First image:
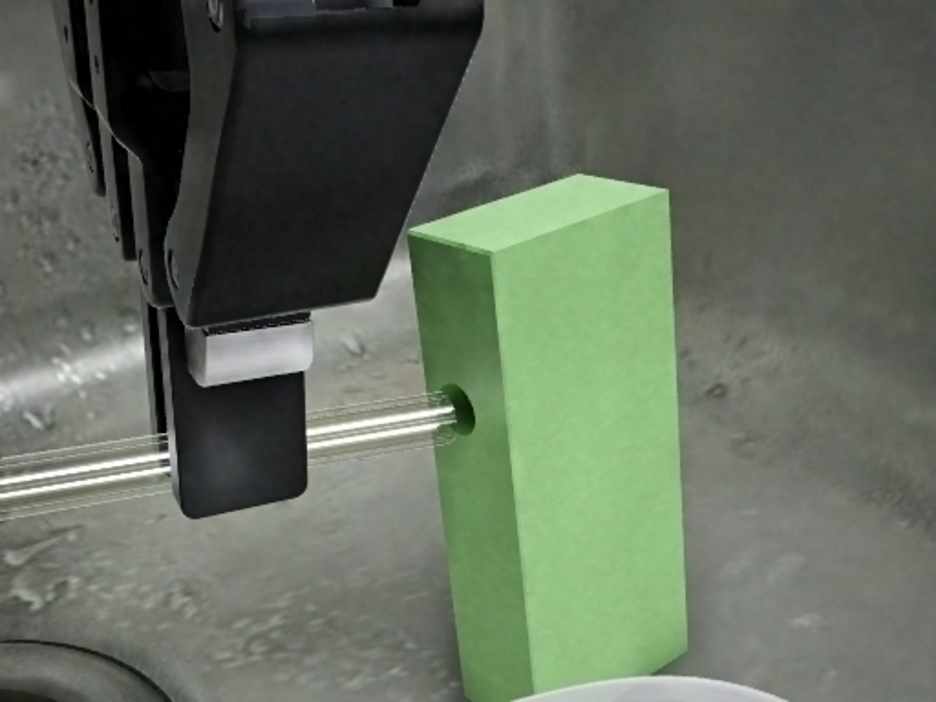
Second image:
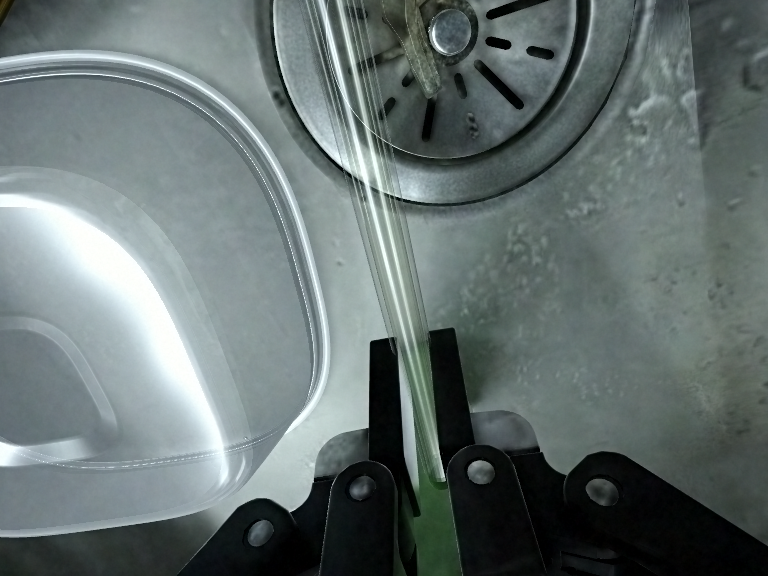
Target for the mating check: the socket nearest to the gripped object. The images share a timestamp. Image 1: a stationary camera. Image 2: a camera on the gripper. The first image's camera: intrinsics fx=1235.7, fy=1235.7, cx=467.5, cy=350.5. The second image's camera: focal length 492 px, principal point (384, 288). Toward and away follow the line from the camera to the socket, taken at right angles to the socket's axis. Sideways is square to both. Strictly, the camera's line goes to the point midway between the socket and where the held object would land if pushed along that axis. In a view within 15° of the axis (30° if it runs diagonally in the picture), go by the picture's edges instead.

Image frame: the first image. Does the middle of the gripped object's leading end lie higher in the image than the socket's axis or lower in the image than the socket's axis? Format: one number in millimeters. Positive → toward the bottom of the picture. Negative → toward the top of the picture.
1

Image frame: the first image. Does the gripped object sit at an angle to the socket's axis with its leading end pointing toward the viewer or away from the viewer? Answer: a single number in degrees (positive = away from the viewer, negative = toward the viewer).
-8

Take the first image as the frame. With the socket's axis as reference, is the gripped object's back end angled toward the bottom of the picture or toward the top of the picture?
up
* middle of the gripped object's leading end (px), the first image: (446, 417)
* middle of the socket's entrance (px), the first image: (456, 409)
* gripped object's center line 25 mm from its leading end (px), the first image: (317, 438)
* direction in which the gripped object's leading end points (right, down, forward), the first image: [0.90, -0.12, 0.42]
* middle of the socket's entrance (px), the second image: (444, 474)
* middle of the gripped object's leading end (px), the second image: (439, 467)
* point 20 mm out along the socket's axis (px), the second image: (417, 431)
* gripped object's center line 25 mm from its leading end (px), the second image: (427, 415)
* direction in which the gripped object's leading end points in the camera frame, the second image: [0.20, 0.79, 0.58]
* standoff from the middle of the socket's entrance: 3 mm
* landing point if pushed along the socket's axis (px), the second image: (443, 473)
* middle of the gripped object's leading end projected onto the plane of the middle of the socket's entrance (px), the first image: (458, 412)

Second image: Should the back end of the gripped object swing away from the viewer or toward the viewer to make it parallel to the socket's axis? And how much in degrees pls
11° away

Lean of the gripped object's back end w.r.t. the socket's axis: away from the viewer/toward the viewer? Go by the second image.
toward
